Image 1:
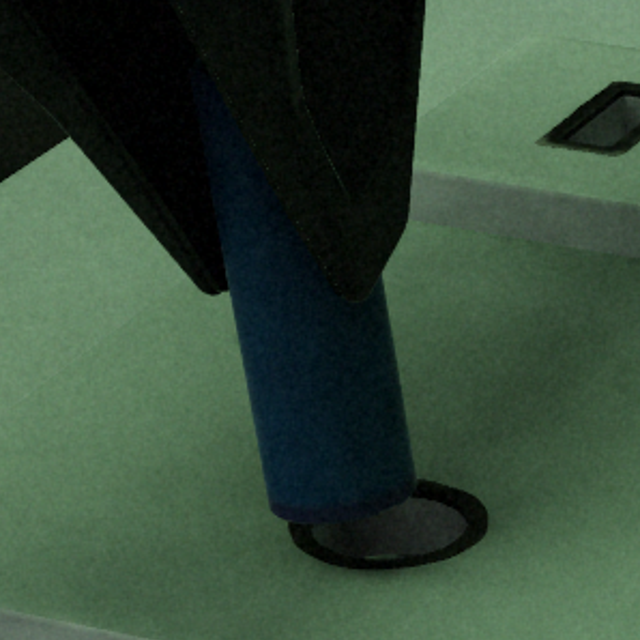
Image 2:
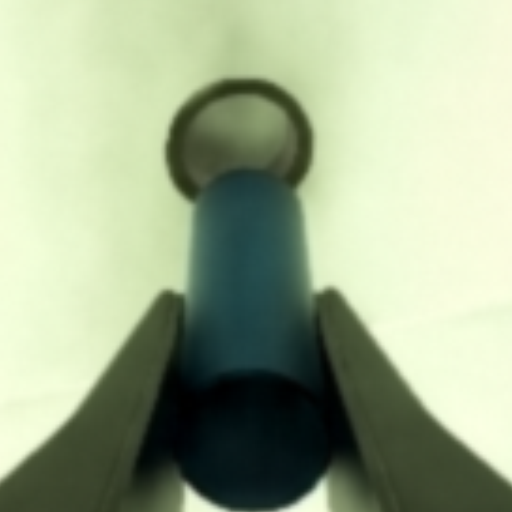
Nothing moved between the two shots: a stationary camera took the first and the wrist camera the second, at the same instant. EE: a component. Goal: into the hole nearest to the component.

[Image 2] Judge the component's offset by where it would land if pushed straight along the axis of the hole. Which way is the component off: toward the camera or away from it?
Away from the camera, 7.5 mm.

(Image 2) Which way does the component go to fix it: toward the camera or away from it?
Toward the camera, 7.5 mm.

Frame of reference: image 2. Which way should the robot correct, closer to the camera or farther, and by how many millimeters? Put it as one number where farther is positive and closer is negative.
-7.5 mm

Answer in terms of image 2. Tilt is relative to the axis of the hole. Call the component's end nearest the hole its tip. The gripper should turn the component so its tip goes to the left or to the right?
So the tip goes to the left.

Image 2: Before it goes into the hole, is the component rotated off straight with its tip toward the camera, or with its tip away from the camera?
It's rotated with its tip away from the camera.
